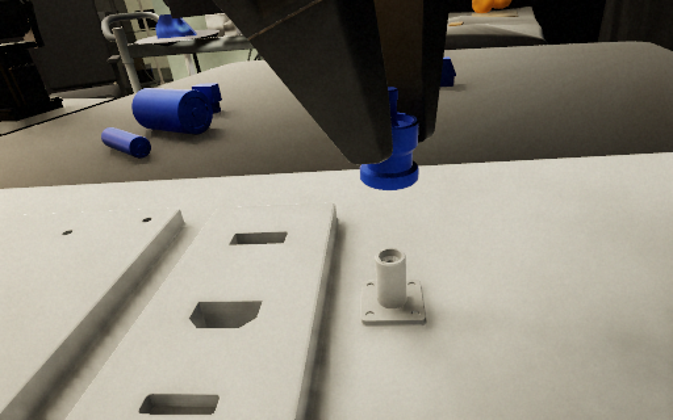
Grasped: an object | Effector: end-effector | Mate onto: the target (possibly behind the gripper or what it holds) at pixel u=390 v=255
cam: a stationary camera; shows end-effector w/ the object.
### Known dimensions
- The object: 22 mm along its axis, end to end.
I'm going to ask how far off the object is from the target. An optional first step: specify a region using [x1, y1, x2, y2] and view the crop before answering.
[260, 30, 530, 300]
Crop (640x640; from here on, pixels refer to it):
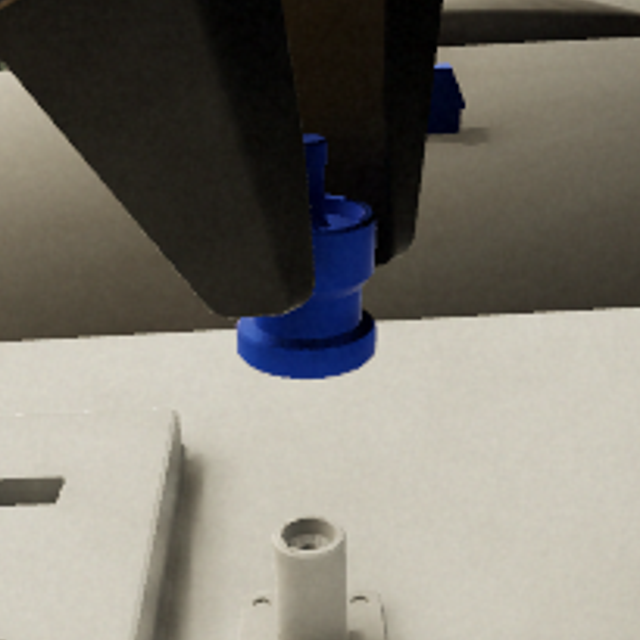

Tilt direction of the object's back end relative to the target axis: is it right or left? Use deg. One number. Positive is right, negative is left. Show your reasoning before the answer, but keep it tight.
Bottom at (305, 351)
20 mm back along its center line: (307, 160)
If it were straight, that would be at (298, 160)
The difference has a component of 8.7 px right
At about 10.59 px/mm, that's 8.7 / 10.59 = 0.8 mm
Its back end leans asin(0.8 / 20) = 2° that way, so its bottom points left
=> +2

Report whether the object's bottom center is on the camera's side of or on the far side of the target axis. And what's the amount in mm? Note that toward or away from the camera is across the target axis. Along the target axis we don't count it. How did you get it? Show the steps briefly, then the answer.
Bottom at (305, 351), target at (308, 533)
Gap along the axis ≈ 21.7 mm
Pushed straight on, it lands at (311, 520)
Its miss has a component of 12.9 px away from the camera
Scale that way ≈ 4.99 px/mm
Offset = 12.9 / 4.99 = 2.6 mm
=> Far side, 2.6 mm

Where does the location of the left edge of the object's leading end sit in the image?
(236, 351)

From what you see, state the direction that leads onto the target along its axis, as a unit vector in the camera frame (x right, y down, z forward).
[0.09, 0.88, 0.47]

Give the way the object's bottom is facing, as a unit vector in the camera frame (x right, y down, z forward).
[0.05, 0.88, 0.48]

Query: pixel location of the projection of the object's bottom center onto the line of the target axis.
(302, 361)
